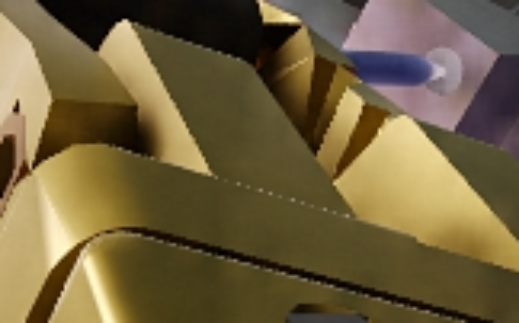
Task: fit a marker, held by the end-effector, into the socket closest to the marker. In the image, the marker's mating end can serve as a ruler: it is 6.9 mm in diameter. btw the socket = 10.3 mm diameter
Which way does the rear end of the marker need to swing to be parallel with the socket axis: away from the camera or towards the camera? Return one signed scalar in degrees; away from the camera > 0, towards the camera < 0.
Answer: +4

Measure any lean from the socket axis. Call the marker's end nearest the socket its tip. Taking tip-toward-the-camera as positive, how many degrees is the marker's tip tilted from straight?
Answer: -4 degrees

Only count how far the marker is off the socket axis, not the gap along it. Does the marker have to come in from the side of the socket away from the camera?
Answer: No

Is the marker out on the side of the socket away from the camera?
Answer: No

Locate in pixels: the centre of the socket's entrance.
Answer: (441, 70)

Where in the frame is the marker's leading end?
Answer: (443, 71)

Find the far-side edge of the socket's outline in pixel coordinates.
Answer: (420, 70)

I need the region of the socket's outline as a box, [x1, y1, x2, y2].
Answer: [421, 47, 462, 94]

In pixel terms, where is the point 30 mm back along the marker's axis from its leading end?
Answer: (376, 68)

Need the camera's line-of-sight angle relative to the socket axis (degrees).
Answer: 30°

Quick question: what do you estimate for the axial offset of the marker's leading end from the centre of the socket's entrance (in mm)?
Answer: 2.1 mm

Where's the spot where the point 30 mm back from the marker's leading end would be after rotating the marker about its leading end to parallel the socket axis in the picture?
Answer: (367, 69)

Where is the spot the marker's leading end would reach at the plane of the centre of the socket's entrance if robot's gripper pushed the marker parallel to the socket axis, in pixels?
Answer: (448, 71)
